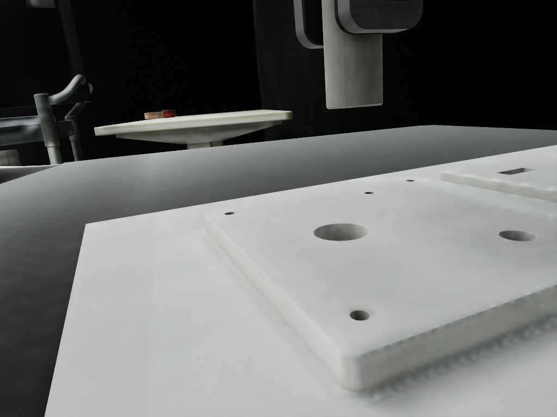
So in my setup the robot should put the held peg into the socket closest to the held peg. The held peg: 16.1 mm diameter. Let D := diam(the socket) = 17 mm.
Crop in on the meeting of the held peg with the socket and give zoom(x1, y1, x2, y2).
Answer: zoom(180, 50, 520, 390)
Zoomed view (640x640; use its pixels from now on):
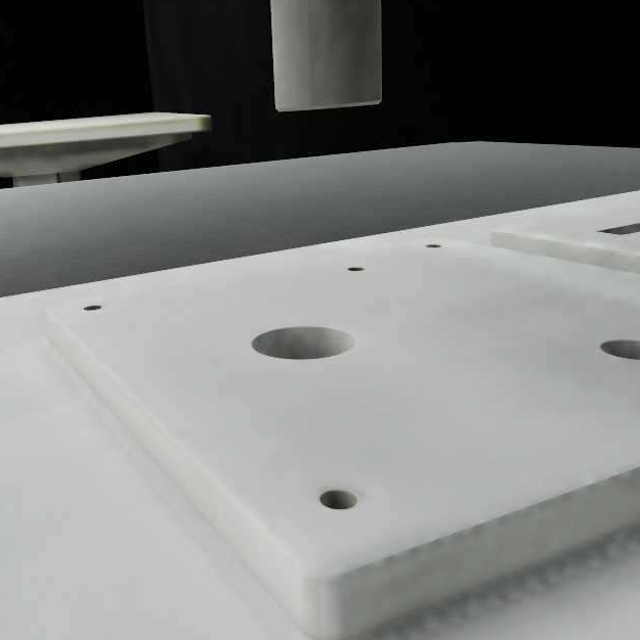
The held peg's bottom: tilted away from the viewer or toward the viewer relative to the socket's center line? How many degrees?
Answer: 0.4° toward
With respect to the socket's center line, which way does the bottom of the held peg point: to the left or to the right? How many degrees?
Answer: 0.0°
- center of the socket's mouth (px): [303, 341]
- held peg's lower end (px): [328, 107]
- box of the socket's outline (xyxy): [252, 325, 355, 358]
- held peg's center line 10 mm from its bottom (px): [326, 39]
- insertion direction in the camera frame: [0.08, 0.96, 0.26]
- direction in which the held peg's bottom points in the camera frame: [0.08, 0.97, 0.25]
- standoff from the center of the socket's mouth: 37.9 mm
